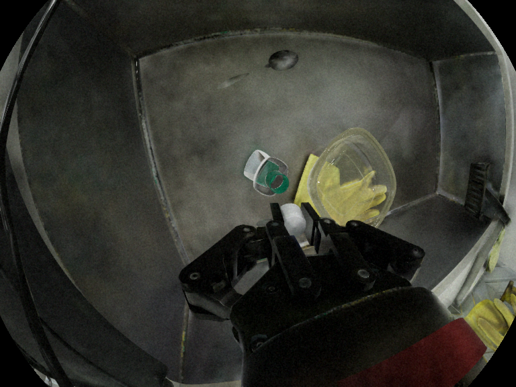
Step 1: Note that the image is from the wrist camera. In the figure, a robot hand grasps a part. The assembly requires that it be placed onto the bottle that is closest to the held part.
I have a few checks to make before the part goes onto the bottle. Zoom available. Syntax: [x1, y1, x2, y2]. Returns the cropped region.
[240, 160, 340, 260]
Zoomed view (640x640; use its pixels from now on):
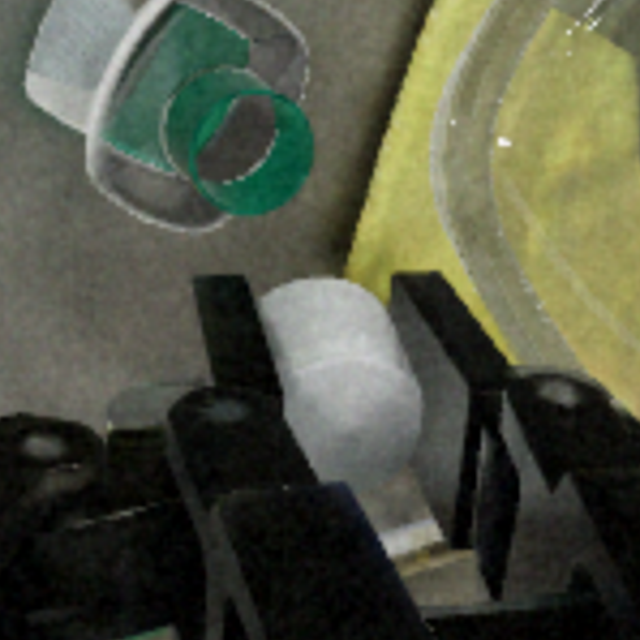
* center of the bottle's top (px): [252, 153]
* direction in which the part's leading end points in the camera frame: [-0.06, -0.47, 0.88]
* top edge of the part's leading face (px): [319, 276]
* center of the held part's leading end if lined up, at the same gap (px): [324, 212]
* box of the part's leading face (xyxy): [228, 276, 393, 416]
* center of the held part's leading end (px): [311, 349]
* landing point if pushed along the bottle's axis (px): [244, 272]

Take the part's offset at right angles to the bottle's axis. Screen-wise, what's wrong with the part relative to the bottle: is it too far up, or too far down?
It's too far down on the screen.

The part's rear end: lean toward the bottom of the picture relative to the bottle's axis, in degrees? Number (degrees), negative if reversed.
10.9

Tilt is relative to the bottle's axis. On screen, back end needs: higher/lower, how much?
Higher, 10.9°
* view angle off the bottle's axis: 22.6°

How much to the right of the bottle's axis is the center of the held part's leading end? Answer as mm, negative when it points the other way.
-0.8
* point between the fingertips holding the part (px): [309, 353]
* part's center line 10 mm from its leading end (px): [325, 392]
